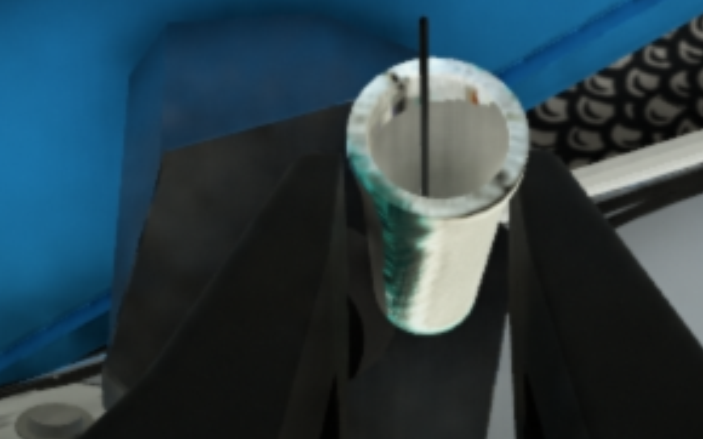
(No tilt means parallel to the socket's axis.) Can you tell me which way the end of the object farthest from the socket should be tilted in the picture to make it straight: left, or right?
Right
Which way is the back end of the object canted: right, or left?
It's canted left.
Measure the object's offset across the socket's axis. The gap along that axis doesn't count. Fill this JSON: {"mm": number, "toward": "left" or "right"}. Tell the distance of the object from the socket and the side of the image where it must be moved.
{"mm": 7.0, "toward": "left"}
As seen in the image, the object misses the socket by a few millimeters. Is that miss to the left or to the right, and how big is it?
To the right, 7.0 mm
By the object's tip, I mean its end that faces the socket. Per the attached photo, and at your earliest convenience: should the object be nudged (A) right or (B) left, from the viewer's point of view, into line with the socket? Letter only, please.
B
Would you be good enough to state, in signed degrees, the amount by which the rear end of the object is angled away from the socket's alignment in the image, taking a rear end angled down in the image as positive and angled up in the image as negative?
-16°
